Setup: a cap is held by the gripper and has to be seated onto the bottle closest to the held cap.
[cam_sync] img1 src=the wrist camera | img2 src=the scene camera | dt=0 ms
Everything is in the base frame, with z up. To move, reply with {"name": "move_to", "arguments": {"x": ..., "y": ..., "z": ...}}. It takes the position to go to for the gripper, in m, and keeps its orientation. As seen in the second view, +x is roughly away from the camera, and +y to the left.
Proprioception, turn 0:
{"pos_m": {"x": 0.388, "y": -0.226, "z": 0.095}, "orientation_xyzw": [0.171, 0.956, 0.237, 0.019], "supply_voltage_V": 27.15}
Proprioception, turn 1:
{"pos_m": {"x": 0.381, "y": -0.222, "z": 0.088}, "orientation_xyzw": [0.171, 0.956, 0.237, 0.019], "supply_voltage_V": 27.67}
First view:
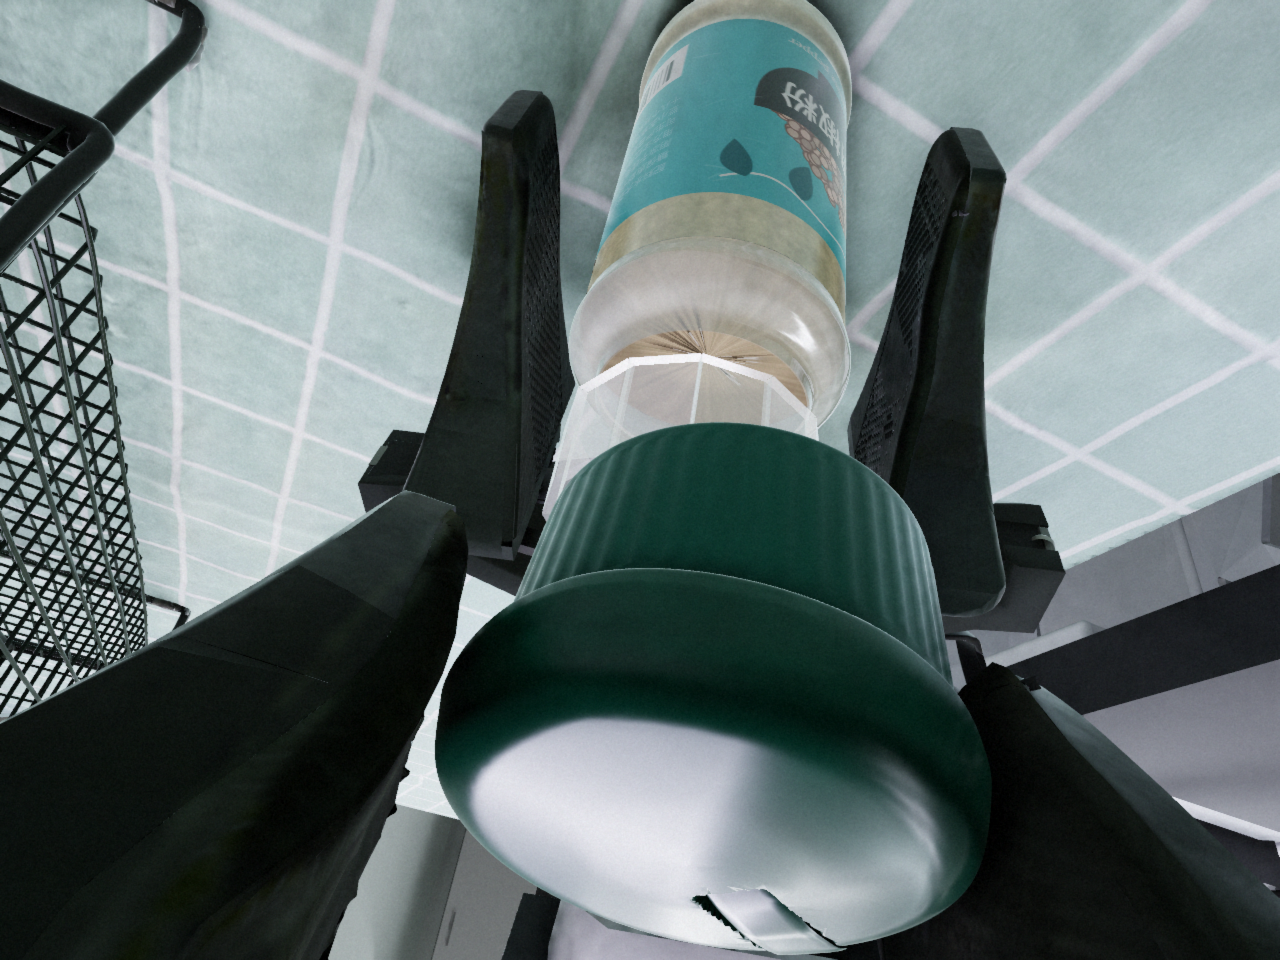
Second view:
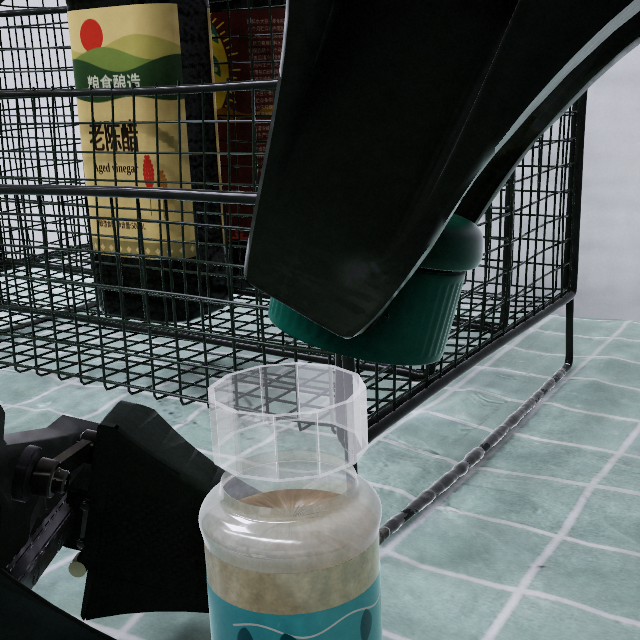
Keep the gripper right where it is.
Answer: {"name": "move_to", "arguments": {"x": 0.381, "y": -0.222, "z": 0.088}}
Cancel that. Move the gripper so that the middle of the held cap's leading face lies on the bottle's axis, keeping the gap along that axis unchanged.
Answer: {"name": "move_to", "arguments": {"x": 0.388, "y": -0.208, "z": 0.088}}
